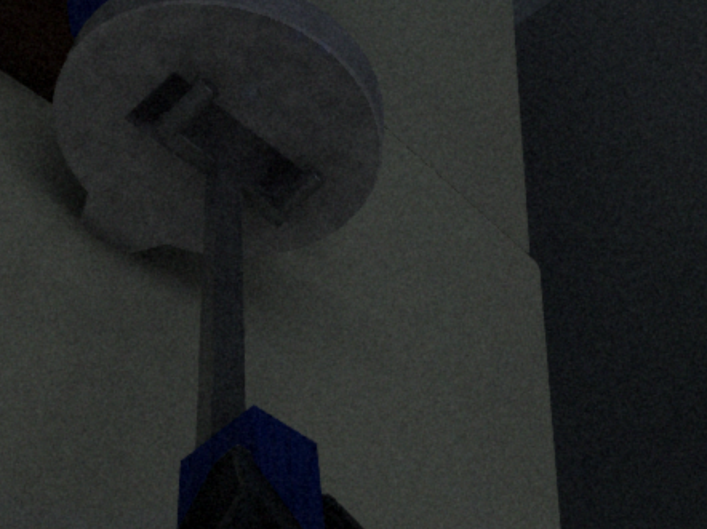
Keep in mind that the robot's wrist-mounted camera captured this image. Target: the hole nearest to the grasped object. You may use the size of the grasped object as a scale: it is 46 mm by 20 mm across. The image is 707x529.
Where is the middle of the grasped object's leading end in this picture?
[242, 149]
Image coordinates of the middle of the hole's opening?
[217, 146]
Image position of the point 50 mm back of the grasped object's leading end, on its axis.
[244, 260]
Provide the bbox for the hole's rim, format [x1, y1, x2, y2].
[123, 71, 307, 212]
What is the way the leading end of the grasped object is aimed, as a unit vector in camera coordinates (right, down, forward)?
[-0.07, -0.61, 0.79]
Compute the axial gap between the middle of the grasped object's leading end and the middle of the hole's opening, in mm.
7.2 mm
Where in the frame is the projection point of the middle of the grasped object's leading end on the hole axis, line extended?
[213, 163]
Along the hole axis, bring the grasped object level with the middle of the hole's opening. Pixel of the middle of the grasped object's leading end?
[245, 132]
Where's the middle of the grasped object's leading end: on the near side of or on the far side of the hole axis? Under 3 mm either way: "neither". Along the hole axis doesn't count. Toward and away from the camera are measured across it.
near side
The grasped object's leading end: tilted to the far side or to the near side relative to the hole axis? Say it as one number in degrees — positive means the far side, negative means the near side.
11
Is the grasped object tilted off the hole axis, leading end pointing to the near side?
no
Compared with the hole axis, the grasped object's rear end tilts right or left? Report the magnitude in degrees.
right, 6 degrees
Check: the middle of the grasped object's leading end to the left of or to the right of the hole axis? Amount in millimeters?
right, 6.9 mm
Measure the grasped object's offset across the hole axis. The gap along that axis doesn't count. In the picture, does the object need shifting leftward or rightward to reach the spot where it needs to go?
It needs shifting leftward.
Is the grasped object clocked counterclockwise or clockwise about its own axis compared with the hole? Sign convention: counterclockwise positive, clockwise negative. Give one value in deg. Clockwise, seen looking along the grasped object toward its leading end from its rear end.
-1
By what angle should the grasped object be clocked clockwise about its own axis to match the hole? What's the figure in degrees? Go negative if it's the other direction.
-1
